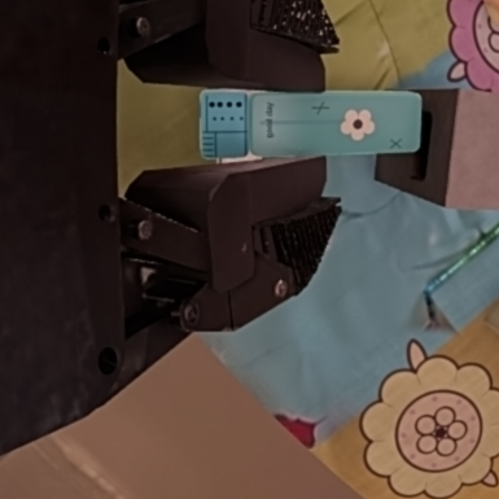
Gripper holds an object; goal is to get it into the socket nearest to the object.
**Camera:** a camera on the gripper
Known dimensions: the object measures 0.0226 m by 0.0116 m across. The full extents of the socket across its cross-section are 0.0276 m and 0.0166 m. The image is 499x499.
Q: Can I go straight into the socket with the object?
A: No. Swing the object's rear end 7° toward the top of the picture, pivoting on its leading end. Twist it 5° counterclockwise, as seen from its rear end. Shift the object 9.4 mm toward the bottom of the picture and 2.6 mm to the far side. Then push it straight in.
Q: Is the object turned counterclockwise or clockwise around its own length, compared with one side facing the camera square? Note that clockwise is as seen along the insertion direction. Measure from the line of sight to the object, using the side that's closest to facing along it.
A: clockwise
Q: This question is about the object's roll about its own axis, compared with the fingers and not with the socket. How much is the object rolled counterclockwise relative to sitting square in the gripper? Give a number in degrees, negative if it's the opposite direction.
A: -8
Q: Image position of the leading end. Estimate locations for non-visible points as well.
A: (417, 121)
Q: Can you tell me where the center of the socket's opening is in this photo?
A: (420, 145)
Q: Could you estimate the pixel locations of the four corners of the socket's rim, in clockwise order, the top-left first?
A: (415, 110), (433, 111), (425, 183), (407, 177)
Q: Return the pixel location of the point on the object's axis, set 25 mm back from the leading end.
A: (355, 122)
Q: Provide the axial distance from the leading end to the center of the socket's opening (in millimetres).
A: 3.5
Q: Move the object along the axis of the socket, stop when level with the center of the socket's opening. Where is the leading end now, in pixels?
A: (425, 122)
